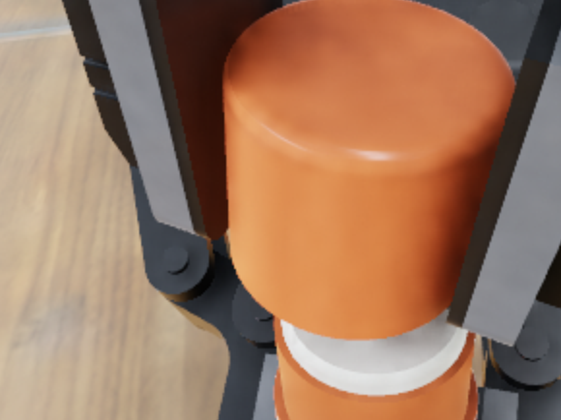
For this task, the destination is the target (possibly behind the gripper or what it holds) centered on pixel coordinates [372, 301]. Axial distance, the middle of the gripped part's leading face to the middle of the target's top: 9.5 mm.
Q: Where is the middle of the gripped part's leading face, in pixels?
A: [349, 240]
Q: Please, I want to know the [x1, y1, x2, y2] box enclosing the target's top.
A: [280, 238, 466, 378]
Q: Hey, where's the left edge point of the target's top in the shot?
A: [279, 303]
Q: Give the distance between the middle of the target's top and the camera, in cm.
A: 9.0 cm
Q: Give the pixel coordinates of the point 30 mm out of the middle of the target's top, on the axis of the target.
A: [367, 90]
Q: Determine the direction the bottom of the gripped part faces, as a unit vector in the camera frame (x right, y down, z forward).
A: [-0.03, 0.73, 0.68]
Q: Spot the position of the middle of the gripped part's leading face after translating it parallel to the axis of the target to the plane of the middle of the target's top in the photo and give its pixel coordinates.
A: [351, 296]
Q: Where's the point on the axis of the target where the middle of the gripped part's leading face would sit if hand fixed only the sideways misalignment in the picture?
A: [371, 245]
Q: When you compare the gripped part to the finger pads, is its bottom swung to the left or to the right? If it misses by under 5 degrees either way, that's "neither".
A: neither
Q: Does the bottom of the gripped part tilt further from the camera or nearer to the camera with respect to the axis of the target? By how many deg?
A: 5 degrees further
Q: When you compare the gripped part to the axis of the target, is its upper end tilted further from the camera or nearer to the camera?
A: nearer
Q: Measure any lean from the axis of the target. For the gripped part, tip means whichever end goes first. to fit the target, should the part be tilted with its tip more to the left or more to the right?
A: right
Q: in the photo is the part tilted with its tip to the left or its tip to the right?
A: left
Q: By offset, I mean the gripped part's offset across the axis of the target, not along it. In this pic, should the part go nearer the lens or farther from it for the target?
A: Nearer
